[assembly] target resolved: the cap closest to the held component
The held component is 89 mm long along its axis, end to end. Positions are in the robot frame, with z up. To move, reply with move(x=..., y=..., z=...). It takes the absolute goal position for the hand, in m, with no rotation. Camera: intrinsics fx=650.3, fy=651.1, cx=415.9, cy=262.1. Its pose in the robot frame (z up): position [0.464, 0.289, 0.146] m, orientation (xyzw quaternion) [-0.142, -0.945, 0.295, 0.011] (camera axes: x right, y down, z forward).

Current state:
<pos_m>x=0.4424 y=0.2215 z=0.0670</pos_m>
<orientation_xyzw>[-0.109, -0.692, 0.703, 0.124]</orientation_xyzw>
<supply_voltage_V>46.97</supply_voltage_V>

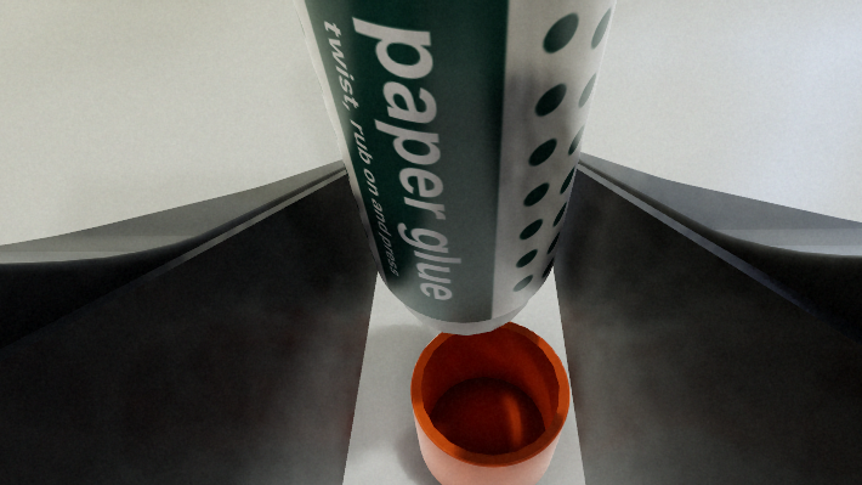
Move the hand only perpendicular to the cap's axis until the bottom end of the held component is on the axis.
move(x=0.4418, y=0.2338, z=0.0670)
